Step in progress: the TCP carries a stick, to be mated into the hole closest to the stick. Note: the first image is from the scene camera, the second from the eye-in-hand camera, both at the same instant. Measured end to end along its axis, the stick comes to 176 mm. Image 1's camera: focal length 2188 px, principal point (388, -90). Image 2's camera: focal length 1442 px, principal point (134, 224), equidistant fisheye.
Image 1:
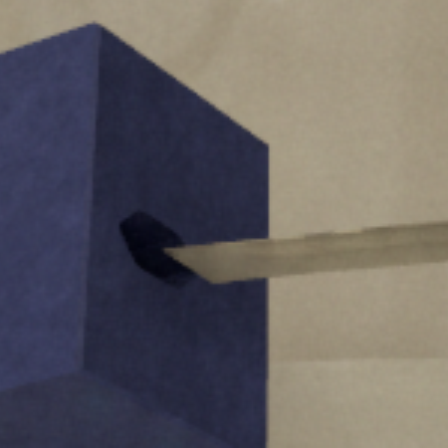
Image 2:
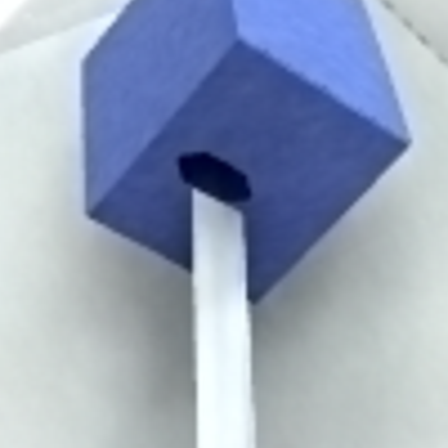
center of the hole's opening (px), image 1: (158, 250)
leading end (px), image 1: (188, 266)
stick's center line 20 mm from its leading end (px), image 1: (376, 248)
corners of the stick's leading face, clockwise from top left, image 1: (163, 248), (212, 280), (211, 283), (163, 251)
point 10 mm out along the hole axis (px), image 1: (248, 225)
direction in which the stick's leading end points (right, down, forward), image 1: [-0.88, 0.15, 0.45]
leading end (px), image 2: (217, 201)
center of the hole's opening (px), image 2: (214, 177)
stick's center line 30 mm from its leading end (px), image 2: (224, 376)
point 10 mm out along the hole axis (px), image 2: (221, 223)
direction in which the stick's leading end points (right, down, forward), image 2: [0.01, -0.72, 0.70]
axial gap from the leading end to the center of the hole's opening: 0.23 cm
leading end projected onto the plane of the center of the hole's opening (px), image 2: (216, 191)
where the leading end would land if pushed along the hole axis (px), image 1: (167, 272)
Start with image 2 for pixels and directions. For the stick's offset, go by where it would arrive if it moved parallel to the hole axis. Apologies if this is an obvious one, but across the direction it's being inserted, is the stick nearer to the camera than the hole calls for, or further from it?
further
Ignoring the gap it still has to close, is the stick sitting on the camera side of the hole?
No
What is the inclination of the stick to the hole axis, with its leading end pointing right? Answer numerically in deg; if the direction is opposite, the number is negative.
4.1
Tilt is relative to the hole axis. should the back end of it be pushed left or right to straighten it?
right
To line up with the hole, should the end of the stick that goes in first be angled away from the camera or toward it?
away
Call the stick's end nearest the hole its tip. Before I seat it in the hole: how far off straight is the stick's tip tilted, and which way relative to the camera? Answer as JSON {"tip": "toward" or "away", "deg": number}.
{"tip": "toward", "deg": 7.3}
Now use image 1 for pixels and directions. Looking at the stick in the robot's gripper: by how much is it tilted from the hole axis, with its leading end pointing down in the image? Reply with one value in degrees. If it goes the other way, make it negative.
-8.1
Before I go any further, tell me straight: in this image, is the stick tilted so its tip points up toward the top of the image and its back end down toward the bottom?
Yes
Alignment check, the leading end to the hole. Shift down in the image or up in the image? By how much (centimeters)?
up, 0.22 cm
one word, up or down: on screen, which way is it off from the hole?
down
